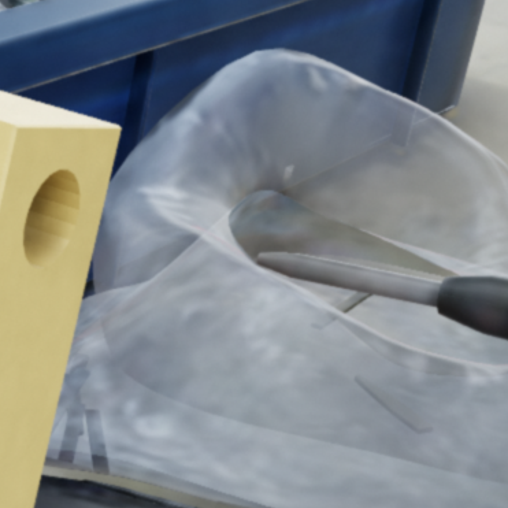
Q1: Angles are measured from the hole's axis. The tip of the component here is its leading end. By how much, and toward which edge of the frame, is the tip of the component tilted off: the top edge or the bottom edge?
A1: 5.8° toward the bottom edge
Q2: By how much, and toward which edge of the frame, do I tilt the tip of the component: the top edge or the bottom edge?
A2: 5.8° toward the top edge
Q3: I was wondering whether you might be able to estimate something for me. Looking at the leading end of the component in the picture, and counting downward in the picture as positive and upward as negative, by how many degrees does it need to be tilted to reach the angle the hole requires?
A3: -5.8°
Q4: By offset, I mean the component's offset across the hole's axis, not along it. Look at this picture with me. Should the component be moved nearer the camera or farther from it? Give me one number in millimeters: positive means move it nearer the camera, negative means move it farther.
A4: +2.0 mm
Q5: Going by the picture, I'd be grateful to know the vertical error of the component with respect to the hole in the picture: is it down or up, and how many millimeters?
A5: Up, 3.5 mm
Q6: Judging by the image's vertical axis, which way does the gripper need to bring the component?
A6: Down
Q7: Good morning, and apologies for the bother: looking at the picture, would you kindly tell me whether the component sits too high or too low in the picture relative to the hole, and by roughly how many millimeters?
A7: Too high, by 3.5 mm
